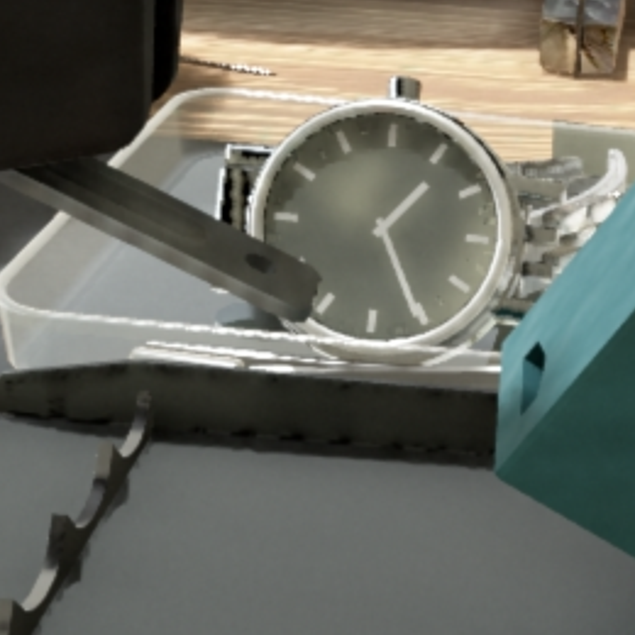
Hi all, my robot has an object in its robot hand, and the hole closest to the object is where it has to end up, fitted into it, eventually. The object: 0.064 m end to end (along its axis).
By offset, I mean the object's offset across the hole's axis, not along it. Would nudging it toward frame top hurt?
No

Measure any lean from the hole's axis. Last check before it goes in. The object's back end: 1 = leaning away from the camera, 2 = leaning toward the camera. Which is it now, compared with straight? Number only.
1

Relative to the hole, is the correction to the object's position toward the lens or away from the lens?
Toward the lens

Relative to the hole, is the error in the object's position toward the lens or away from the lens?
Away from the lens

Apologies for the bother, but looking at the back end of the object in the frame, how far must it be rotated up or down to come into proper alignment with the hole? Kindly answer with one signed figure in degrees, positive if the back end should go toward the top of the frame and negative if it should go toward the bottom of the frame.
+5°

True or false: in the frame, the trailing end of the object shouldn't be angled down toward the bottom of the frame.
True
